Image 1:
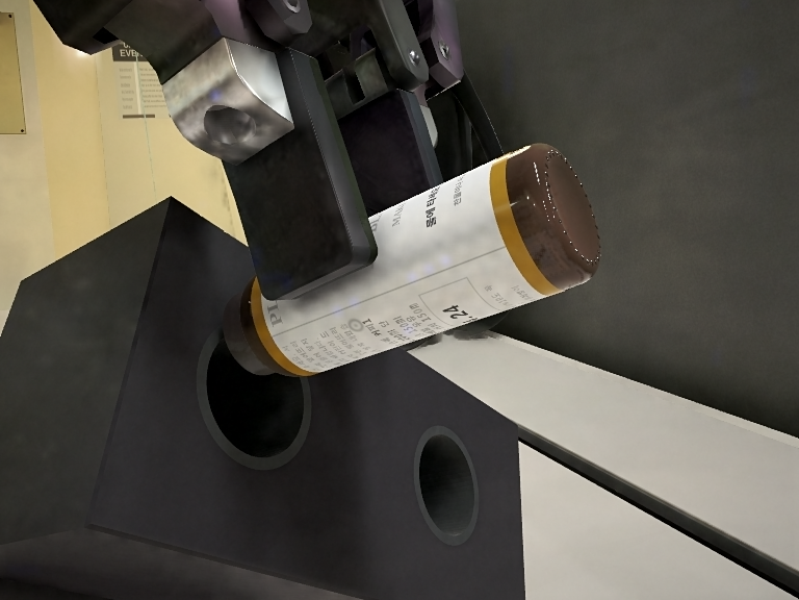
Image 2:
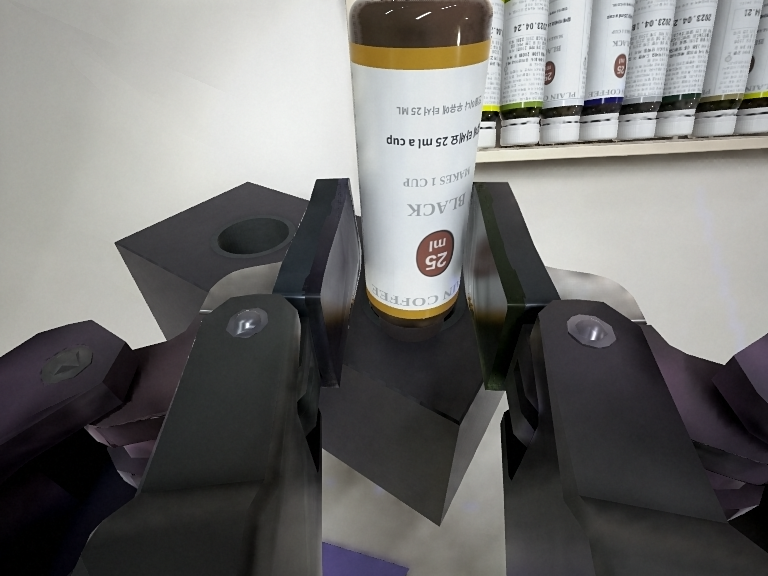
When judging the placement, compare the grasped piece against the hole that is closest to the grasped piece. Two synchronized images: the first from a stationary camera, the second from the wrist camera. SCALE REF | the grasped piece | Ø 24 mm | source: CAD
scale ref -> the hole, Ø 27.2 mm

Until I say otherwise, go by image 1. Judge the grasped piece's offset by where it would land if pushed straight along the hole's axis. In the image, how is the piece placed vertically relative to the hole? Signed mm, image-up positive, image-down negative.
+11.7 mm

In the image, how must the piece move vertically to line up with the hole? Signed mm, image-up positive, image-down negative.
-11.7 mm

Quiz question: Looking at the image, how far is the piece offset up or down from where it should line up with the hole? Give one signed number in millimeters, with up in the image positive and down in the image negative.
+11.7 mm

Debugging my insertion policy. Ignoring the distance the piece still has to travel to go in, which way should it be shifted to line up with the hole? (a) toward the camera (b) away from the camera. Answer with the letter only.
a

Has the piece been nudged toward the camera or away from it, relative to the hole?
Away from it
